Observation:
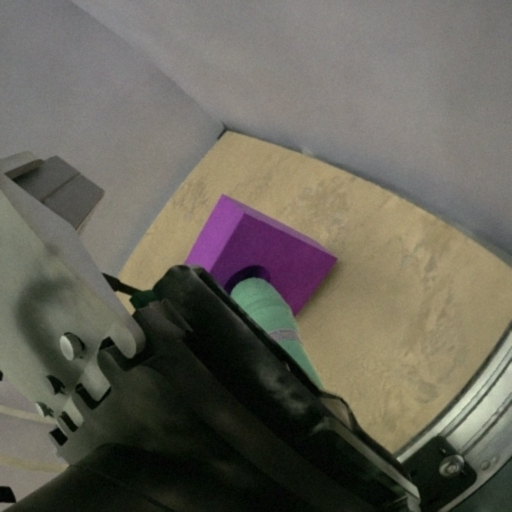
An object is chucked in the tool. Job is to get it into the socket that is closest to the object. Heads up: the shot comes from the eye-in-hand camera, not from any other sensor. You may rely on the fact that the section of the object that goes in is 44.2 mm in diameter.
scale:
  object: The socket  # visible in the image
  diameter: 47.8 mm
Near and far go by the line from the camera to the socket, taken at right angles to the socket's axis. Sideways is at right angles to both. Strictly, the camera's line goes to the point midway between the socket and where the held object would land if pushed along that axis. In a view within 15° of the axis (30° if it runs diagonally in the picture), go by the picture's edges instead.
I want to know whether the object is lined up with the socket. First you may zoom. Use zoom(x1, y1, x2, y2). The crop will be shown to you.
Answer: zoom(190, 230, 310, 350)
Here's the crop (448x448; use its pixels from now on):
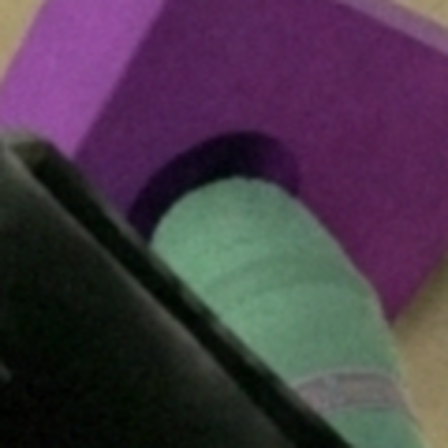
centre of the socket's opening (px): (214, 215)
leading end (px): (223, 234)
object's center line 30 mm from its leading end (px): (263, 323)
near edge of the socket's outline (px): (172, 159)
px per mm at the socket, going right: 4.3
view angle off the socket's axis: 51°
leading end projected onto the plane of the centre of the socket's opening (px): (210, 217)
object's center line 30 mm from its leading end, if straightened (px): (290, 322)
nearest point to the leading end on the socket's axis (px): (226, 232)

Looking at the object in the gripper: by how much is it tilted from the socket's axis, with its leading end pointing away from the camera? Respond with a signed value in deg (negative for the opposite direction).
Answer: 10

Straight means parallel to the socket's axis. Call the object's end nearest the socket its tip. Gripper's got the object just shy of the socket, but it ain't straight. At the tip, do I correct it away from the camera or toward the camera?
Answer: Toward

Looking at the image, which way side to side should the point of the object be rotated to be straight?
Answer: Left
